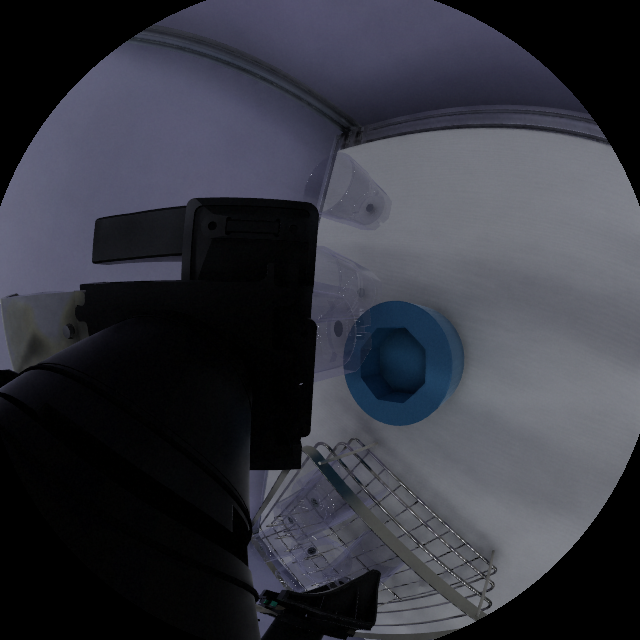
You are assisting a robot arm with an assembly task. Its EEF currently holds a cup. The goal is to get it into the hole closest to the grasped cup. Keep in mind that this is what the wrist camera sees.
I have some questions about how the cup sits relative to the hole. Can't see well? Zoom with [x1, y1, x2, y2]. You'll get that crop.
[270, 220, 490, 440]
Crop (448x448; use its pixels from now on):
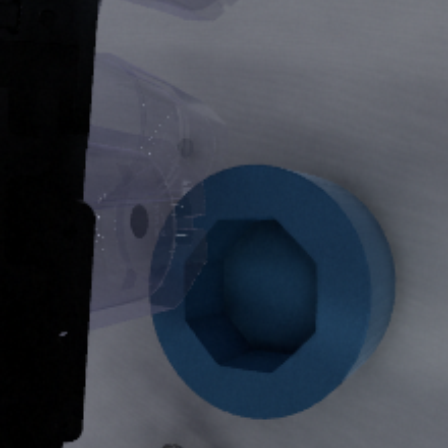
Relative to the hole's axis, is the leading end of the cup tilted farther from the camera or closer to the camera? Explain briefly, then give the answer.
Leading end at [154, 225]
20 mm back along its center line: [109, 226]
If it were straight, that would be at [118, 224]
The difference has a component of 10.5 px farther from the camera
At about 1.97 px/mm, that's 10.5 / 1.97 = 5.3 mm
Its back end leans asin(5.3 / 20) = 15° that way, so its leading end points closer to the camera
Answer: Closer
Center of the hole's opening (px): [245, 295]
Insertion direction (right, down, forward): [0.73, 0.04, 0.68]
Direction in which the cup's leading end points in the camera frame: [0.89, 0.00, 0.46]
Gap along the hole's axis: 58.7 mm
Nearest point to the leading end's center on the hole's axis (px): [167, 311]
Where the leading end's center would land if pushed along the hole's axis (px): [234, 226]
